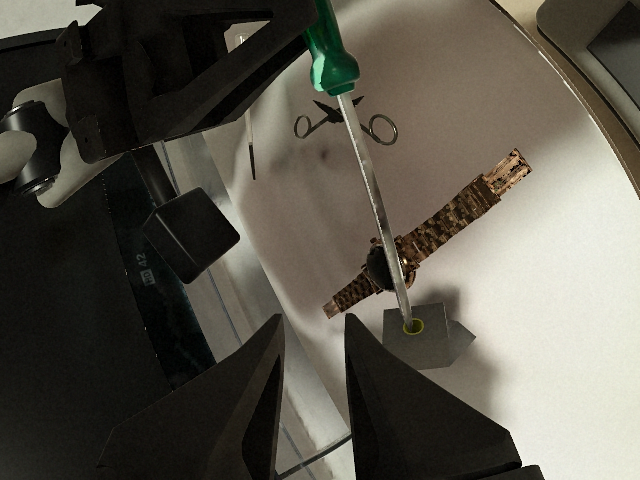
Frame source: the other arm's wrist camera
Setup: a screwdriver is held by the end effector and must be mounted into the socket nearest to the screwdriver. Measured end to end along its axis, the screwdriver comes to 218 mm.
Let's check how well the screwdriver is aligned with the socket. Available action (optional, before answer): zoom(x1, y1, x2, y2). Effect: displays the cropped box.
zoom(350, 260, 450, 360)
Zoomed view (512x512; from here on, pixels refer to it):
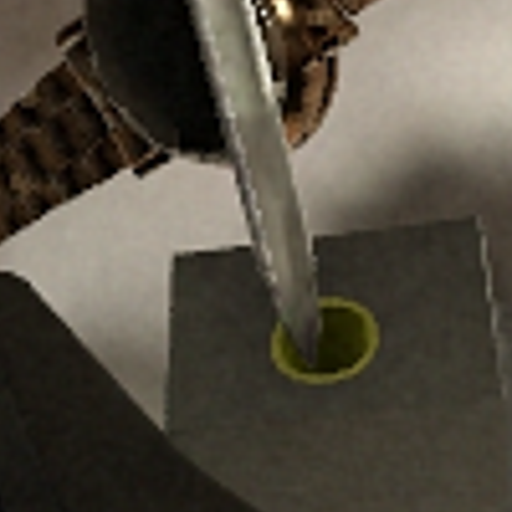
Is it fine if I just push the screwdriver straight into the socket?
Not yet. Tilt the screwdriver's rear end 3° right and 10° towards the camera, pivoting on its leading end. Move the screwdriver 1.8 mm right and 3.8 mm away from the camera. Then push it straight in.
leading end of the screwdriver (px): (311, 366)
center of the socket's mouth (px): (324, 339)
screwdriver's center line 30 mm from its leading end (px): (252, 127)
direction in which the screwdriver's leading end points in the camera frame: [0.32, 0.88, 0.35]
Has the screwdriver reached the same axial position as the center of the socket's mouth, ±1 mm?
yes
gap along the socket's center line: 0.7 mm
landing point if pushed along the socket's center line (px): (312, 370)
